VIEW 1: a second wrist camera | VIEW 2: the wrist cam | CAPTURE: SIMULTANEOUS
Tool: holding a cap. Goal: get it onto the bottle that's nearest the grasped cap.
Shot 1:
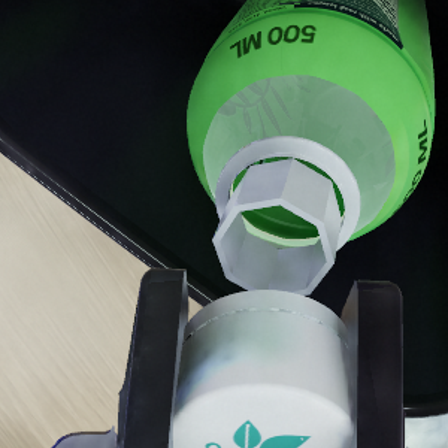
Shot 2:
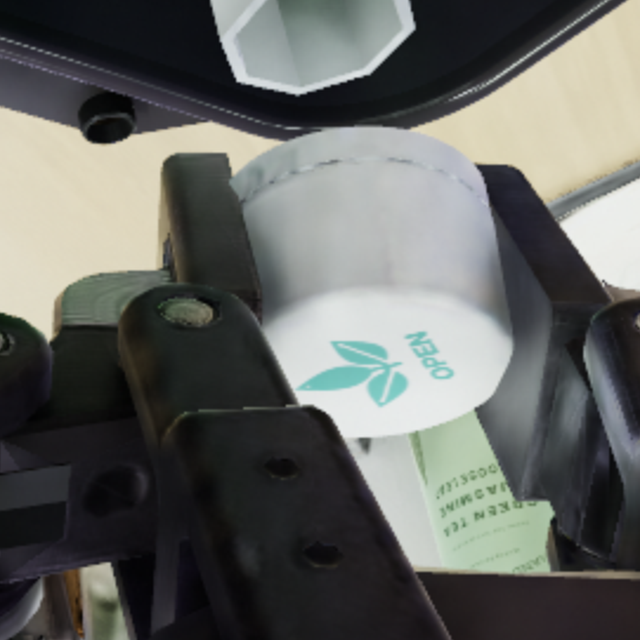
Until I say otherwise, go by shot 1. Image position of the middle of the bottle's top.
(273, 251)

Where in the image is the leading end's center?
(265, 353)

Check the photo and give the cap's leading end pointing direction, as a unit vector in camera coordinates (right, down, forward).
[0.01, -0.54, 0.84]

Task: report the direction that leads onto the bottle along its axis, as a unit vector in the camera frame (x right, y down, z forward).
[0.16, -0.45, 0.88]

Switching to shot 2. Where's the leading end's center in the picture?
(347, 210)

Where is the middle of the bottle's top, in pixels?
(318, 34)

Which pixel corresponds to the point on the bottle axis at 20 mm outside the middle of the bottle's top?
(356, 167)

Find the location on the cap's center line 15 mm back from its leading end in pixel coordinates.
(361, 324)

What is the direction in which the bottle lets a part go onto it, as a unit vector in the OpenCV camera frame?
[-0.12, -0.83, 0.55]

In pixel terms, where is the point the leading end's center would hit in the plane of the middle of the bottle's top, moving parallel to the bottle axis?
(295, 22)

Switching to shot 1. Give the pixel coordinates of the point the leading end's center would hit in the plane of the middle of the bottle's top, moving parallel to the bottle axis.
(288, 264)

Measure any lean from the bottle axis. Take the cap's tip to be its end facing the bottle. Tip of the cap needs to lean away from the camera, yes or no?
Yes

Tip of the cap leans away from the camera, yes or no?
No

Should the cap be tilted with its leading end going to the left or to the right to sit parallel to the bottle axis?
right

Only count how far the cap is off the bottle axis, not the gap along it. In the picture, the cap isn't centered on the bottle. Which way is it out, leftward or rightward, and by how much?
Rightward, 4 mm

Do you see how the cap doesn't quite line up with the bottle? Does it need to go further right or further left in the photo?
It needs to go further left.

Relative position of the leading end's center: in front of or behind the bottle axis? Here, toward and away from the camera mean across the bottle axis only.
behind

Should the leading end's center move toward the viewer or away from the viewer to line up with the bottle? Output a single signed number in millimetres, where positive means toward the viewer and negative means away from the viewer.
2
